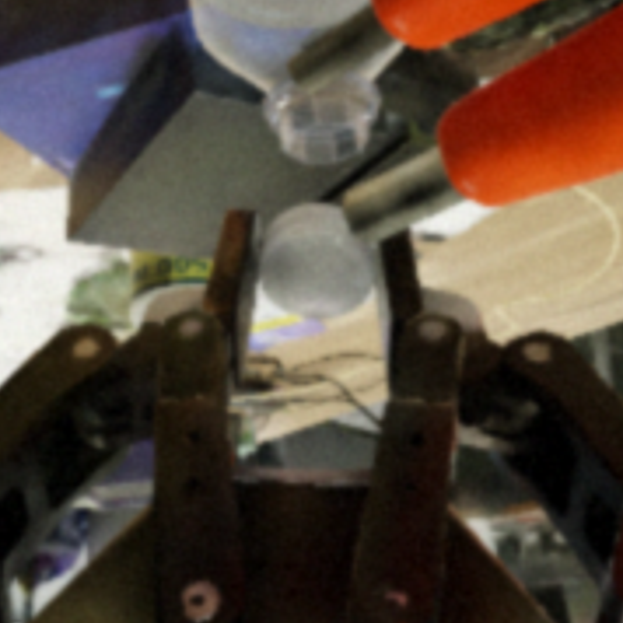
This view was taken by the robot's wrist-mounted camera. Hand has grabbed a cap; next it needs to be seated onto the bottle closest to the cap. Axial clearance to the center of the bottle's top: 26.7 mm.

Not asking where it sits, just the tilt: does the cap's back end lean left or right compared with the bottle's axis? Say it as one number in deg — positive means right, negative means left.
-5

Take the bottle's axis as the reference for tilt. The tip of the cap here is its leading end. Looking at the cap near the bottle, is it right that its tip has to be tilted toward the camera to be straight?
Yes
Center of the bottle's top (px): (325,143)
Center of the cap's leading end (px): (318,248)
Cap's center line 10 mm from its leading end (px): (317,278)
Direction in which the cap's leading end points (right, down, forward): [0.00, -0.56, 0.83]
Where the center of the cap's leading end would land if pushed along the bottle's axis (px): (308,148)
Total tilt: 27°
